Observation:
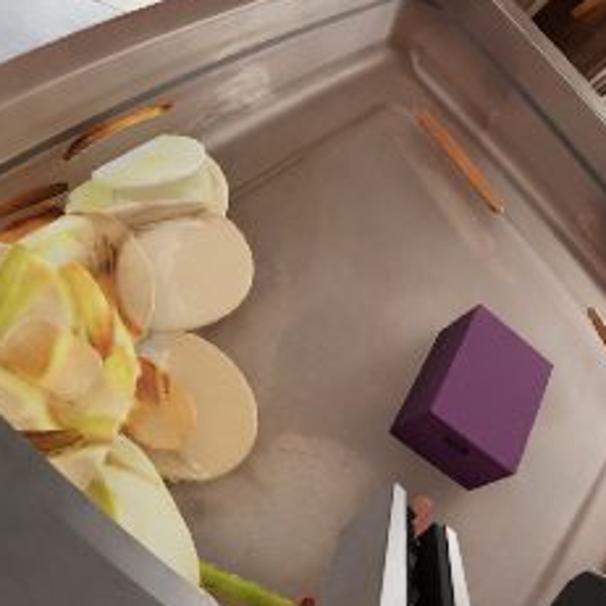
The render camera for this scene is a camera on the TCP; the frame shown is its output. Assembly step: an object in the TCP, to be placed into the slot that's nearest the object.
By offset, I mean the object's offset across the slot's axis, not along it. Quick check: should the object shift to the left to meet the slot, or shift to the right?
It should shift to the right.

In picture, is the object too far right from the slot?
No

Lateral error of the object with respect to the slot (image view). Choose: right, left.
Left

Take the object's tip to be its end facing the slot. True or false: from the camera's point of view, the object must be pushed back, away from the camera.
True

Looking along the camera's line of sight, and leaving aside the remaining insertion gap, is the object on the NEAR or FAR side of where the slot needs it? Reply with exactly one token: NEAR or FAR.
NEAR

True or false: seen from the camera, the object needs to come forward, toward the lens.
False
